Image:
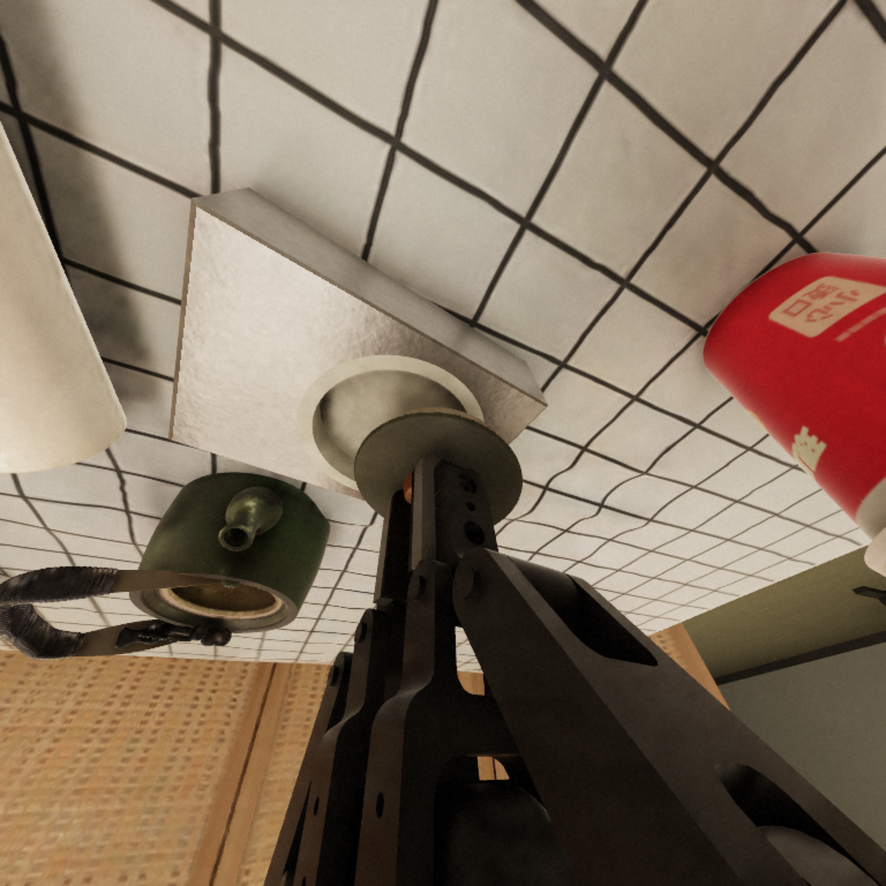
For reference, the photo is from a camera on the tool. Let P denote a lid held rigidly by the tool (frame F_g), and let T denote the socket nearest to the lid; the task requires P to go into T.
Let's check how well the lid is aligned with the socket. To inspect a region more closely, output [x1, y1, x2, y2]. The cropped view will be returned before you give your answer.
[200, 270, 650, 720]
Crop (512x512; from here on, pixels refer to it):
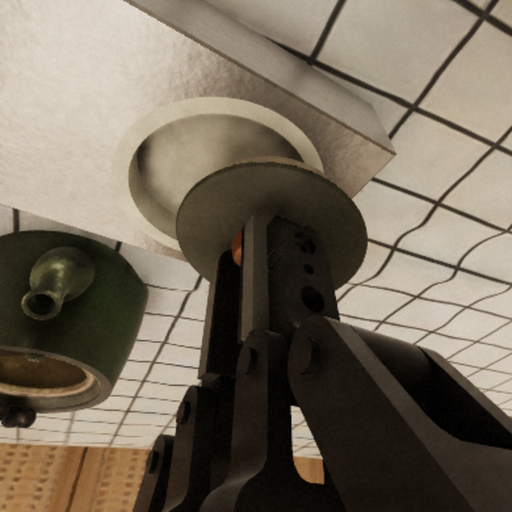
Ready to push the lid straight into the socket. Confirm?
Not yet. Swing the lid's tail end 9° right and 4° away from the camera, pivoting on its leading end. Move the lid 18 mm left and 4 mm toward the camera. Then push it straight in.
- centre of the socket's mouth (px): [221, 192]
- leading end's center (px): [273, 219]
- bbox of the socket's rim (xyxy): [128, 113, 308, 250]
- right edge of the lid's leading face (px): [349, 227]
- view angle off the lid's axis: 42°
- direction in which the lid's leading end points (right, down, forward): [0.10, -0.61, 0.79]
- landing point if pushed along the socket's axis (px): [272, 202]
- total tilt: 10°
